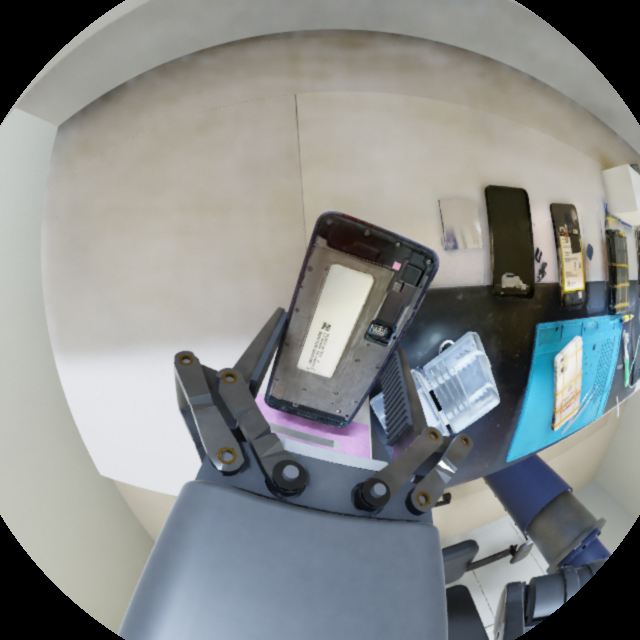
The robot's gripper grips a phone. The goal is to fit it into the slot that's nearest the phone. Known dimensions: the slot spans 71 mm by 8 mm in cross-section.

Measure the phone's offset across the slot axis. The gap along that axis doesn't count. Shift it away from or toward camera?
Toward
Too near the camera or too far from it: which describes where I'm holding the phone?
Too far from it.
